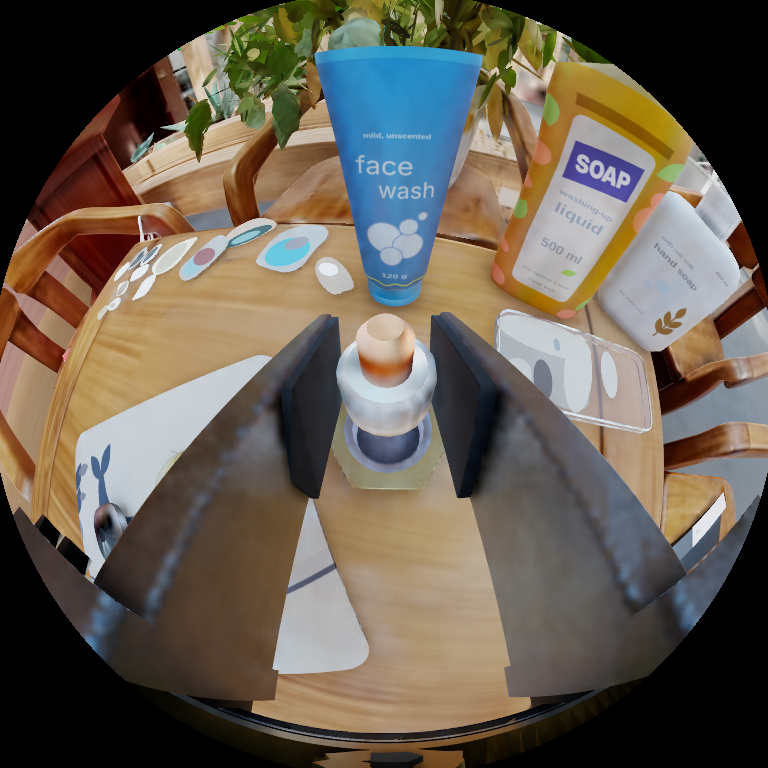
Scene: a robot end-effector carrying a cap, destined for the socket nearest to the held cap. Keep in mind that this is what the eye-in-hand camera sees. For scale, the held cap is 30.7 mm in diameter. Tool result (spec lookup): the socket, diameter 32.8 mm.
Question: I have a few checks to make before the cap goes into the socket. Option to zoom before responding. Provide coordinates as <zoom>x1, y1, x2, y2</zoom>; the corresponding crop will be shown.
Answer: <zoom>270, 290, 510, 530</zoom>
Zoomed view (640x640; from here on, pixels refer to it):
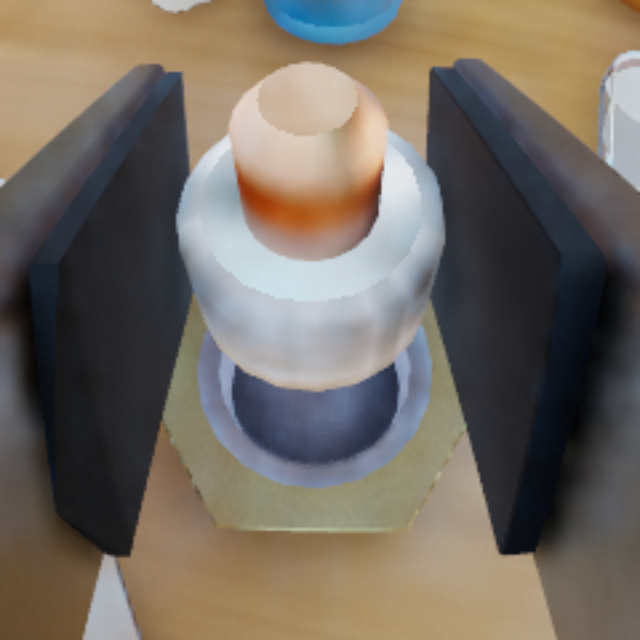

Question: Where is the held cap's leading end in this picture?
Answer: [313, 281]

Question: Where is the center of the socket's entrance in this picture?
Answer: [314, 369]

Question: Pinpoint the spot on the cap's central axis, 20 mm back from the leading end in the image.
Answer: [310, 196]

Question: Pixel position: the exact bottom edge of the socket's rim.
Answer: [314, 465]

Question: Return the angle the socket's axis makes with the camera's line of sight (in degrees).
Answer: 12

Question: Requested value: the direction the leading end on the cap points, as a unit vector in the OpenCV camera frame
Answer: [0.03, 0.51, 0.86]

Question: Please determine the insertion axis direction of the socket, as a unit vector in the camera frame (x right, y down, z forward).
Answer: [0.02, 0.37, 0.93]

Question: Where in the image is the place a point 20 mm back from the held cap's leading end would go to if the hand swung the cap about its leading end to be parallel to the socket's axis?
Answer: [311, 220]

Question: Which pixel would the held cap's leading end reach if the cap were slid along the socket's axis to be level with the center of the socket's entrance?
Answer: [315, 340]

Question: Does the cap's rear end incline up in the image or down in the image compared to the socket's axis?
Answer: Up

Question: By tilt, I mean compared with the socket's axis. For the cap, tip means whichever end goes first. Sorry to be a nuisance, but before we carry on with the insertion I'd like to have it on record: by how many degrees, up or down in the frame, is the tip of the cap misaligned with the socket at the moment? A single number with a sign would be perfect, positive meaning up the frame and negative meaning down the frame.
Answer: -9°

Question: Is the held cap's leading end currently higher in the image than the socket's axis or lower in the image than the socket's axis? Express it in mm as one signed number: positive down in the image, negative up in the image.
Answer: -5.2

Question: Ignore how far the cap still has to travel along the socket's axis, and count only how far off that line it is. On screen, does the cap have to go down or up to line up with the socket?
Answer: Down
